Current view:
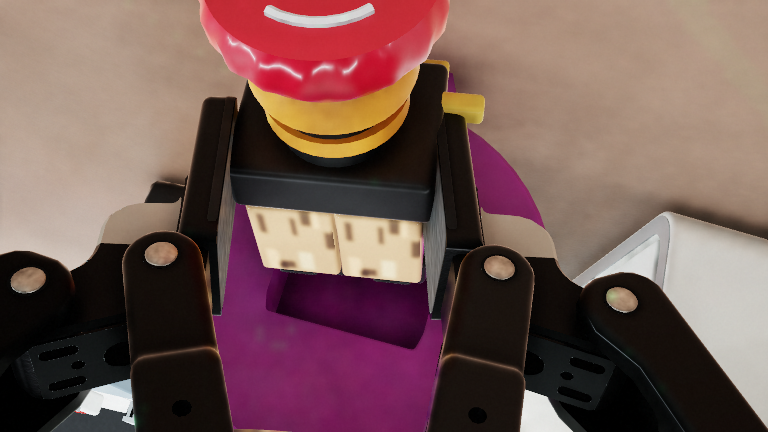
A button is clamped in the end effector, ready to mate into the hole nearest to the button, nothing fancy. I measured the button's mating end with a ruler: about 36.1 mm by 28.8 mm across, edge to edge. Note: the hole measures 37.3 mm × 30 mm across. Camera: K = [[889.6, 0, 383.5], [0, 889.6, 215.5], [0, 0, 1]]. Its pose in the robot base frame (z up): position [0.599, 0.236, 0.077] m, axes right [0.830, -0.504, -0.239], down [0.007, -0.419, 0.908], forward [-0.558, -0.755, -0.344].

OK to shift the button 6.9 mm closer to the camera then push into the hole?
No. Swing the button's tail end 10° closer to the camera, pivoting on its leading end. Turn it 8° clockwise, as seen from its tail end. Then make that move, and slide it straight in.
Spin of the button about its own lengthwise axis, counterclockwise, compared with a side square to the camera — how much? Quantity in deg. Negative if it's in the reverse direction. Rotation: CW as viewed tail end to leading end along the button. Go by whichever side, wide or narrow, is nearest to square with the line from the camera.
-14
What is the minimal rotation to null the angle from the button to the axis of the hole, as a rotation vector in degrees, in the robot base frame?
[8, -5, -4]
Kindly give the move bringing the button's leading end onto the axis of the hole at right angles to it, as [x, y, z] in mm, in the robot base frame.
[2.3, -1.4, 6.4]
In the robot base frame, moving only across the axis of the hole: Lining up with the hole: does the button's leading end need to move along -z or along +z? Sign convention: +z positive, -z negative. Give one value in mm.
6.4
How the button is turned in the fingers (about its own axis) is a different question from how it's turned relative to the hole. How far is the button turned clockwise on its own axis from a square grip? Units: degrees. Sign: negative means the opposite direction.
8
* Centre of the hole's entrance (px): [357, 268]
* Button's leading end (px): [352, 235]
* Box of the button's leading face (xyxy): [267, 186, 433, 287]
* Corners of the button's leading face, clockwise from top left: [286, 186], [433, 200], [423, 287], [267, 271]
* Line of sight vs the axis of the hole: 17°
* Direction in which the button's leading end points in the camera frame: [0.02, 0.52, 0.86]
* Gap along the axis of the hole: 4.1 mm
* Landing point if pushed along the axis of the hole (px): [353, 241]
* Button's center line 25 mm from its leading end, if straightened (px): [347, 194]
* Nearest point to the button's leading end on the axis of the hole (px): [356, 263]
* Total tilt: 10°
